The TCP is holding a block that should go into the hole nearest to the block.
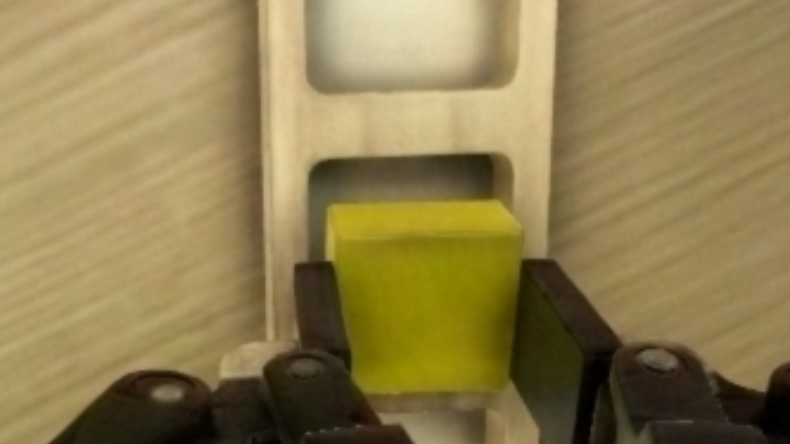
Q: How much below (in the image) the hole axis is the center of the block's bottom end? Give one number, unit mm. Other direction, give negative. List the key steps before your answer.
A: Leading end at (409, 279), hole at (410, 258)
Gap along the axis ≈ 4.0 mm
Pushed straight in, it lands at (403, 274)
Its miss has a component of 16.3 px toward the bottom of the picture
Scale that way ≈ 5.11 px/mm
Offset = 16.3 / 5.11 = 3.2 mm
=> +3.2
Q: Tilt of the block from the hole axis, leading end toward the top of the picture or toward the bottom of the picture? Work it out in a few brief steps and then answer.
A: Leading end at (409, 279)
10 mm back along its center line: (418, 300)
If it were straight, that would be at (423, 290)
The difference has a component of 10.7 px toward the bottom of the picture
At about 5.46 px/mm, that's 10.7 / 5.46 = 2.0 mm
Its rear end leans asin(2.0 / 10) = 12° that way, so its leading end points toward the top of the picture
=> Up
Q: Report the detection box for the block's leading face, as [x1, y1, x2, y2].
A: [323, 198, 500, 354]
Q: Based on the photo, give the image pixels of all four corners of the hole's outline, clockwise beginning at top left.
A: (307, 159), (515, 152), (507, 351), (309, 361)
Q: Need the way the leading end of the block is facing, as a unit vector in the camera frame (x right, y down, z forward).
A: [0.00, -0.40, 0.91]
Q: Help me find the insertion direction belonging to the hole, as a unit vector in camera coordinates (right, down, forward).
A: [-0.08, -0.22, 0.97]
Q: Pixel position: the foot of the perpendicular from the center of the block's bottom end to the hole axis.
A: (416, 262)
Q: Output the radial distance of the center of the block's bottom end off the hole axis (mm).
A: 3.4 mm
